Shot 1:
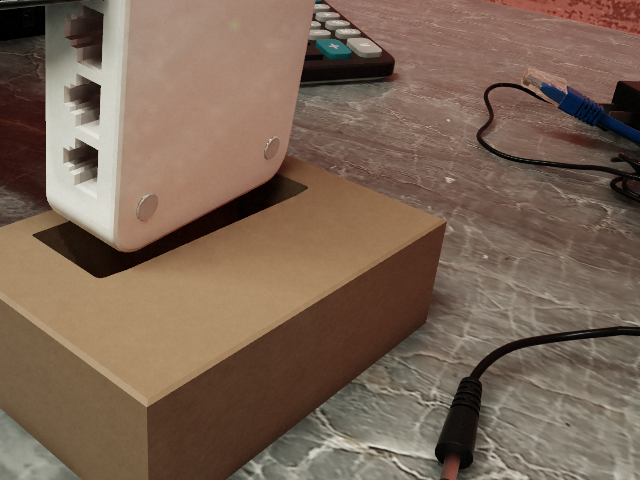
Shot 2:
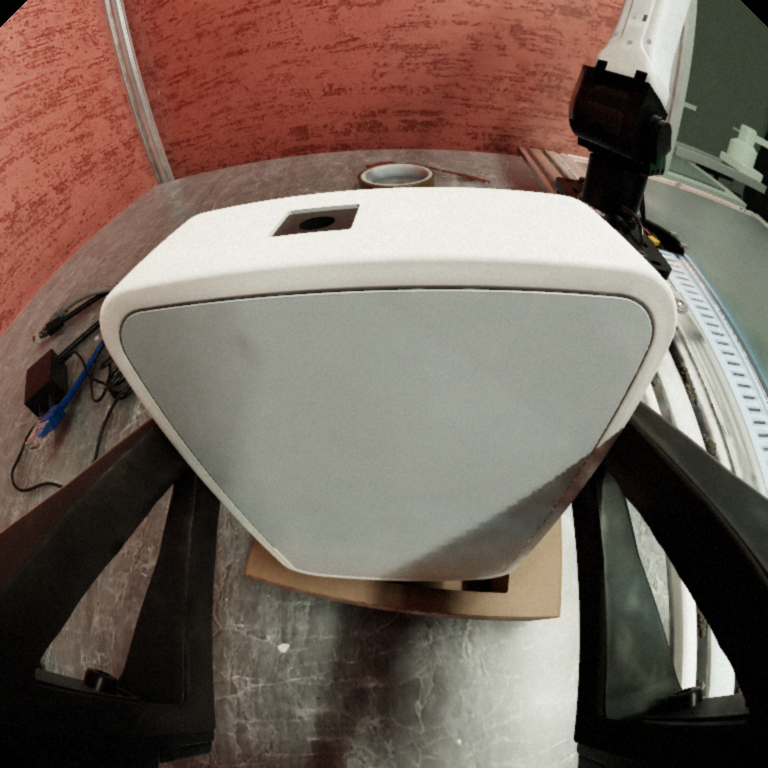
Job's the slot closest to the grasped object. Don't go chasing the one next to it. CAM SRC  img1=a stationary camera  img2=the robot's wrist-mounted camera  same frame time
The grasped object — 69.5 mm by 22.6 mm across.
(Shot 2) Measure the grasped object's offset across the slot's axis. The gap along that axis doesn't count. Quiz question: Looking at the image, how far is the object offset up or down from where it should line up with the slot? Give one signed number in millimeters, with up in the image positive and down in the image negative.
-2.7 mm
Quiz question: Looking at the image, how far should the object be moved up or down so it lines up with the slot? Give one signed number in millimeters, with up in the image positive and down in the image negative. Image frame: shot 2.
+2.7 mm
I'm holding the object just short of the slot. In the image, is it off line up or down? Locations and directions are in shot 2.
down
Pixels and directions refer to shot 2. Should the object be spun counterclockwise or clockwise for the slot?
Clockwise
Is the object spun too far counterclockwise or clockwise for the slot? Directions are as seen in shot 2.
Counterclockwise
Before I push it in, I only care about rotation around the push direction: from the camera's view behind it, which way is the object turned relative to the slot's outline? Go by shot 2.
Counterclockwise
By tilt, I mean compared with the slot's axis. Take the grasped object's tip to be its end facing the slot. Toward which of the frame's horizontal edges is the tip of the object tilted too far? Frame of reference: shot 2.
Toward the bottom edge
